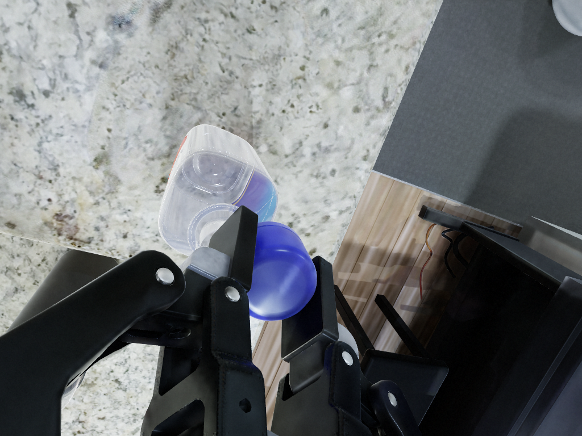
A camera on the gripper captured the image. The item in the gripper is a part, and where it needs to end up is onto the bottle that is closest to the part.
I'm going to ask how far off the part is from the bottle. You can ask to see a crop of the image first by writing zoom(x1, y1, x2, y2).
zoom(150, 140, 370, 360)
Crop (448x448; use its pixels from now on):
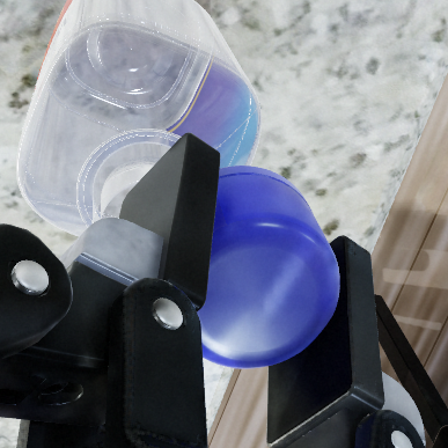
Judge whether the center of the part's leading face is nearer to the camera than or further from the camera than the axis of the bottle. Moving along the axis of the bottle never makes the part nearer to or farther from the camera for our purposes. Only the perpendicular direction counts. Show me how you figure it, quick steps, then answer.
Leading end at (236, 238), bottle at (150, 227)
Gap along the axis ≈ 24.8 mm
Pushed straight on, it lands at (220, 188)
Its miss has a component of 23.1 px nearer to the camera
Scale that way ≈ 4.1 px/mm
Offset = 23.1 / 4.1 = 5.6 mm
Final answer: Nearer
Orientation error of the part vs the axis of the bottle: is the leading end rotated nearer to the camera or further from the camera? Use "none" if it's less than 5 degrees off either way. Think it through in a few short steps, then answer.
If it were straight, the part would be seen about 28° from end-on
It's seen about 28° from end-on
Its back end leans 28 - 28 = 0°
Final answer: none
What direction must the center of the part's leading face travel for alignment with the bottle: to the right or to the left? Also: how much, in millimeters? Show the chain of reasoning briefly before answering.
Leading end at (236, 238), bottle at (150, 227)
Gap along the axis ≈ 24.8 mm
Pushed straight on, it lands at (220, 188)
Its miss has a component of 76.7 px to the right
Scale that way ≈ 4.56 px/mm
Offset = 76.7 / 4.56 = 16.8 mm
Final answer: 16.8 mm left
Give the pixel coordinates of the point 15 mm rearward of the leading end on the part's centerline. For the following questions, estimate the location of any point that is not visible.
(249, 276)
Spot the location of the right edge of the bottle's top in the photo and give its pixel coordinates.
(206, 215)
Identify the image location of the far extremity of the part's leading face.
(249, 305)
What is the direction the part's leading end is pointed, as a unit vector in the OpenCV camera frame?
[-0.21, -0.35, 0.91]
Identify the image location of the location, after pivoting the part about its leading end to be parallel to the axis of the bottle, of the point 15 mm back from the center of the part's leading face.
(249, 276)
